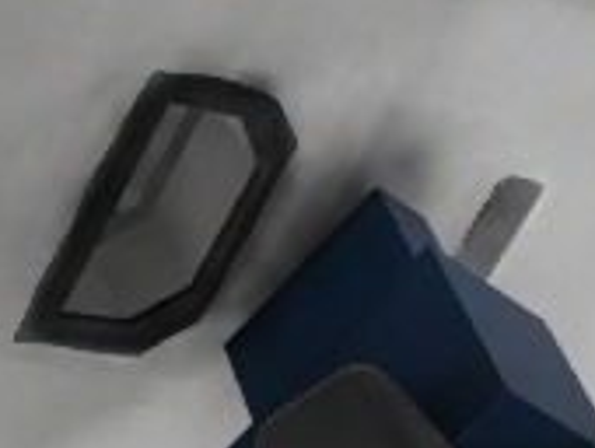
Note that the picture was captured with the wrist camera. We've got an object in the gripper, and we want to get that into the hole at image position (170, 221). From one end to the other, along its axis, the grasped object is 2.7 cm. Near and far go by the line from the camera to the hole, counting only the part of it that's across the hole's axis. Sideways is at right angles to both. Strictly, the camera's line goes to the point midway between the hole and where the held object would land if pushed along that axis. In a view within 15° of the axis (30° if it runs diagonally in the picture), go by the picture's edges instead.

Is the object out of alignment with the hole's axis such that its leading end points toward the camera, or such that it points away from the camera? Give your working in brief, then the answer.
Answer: If it were straight, the object would be seen about 50° from end-on
It's seen about 40° from end-on
Its back end leans 50 - 40 = 10° toward the camera, so its leading end points away from the camera
Answer: away

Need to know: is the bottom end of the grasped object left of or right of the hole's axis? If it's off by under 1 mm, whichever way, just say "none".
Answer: right

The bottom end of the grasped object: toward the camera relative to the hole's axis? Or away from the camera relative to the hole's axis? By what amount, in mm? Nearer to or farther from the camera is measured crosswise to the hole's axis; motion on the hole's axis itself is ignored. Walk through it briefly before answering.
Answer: Leading end at (336, 290), hole at (170, 221)
Gap along the axis ≈ 3.8 mm
Pushed straight in, it lands at (313, 258)
Its miss has a component of 111.6 px away from the camera
Scale that way ≈ 9.62 px/mm
Offset = 111.6 / 9.62 = 11.6 mm
Answer: away, 11.6 mm

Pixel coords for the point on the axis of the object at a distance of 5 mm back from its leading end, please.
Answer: (356, 332)

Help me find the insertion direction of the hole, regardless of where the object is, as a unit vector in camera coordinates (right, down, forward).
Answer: [-0.45, -0.63, 0.63]

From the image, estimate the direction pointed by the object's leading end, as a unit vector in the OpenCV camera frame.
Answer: [-0.28, -0.60, 0.75]

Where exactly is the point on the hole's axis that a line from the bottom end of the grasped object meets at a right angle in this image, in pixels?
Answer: (193, 255)

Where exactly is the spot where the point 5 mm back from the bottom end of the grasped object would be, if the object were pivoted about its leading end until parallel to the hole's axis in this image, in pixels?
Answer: (368, 334)
